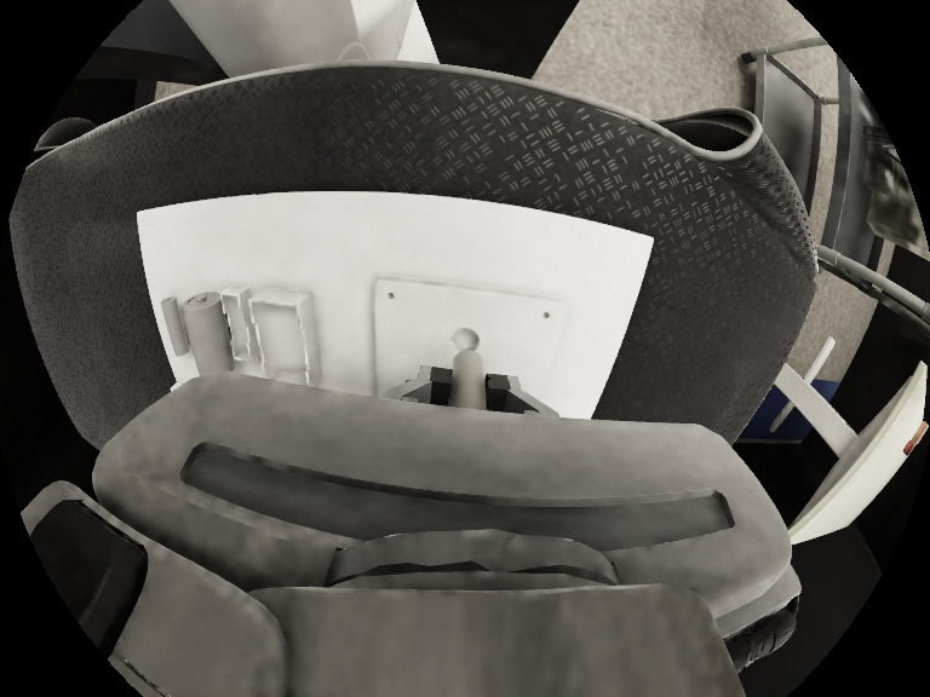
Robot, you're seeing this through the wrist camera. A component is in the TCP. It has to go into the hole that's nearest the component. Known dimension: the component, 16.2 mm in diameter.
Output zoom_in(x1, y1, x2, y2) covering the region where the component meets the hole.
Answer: zoom_in(370, 280, 530, 440)
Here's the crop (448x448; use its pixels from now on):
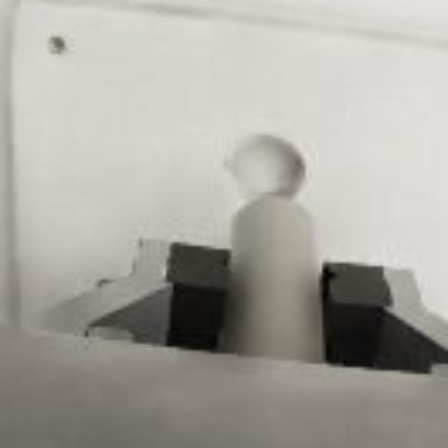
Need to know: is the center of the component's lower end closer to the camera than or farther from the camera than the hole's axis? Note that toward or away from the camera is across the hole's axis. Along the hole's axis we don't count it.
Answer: closer
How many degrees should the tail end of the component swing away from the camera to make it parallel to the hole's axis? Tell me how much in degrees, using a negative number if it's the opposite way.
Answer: +1.0
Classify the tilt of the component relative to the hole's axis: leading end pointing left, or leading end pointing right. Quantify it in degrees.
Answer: 0.9° left
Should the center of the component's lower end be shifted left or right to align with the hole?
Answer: left
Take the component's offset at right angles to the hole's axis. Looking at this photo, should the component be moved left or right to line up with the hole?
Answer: It should be moved left.
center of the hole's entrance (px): [264, 172]
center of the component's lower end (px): [273, 233]
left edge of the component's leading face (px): [229, 231]
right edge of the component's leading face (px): [317, 235]
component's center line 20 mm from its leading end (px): [271, 296]
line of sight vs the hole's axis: 28.7°
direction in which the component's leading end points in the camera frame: [0.02, -0.48, 0.87]
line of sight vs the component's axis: 31.6°
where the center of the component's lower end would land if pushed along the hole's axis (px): [277, 159]
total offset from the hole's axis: 4.3 mm
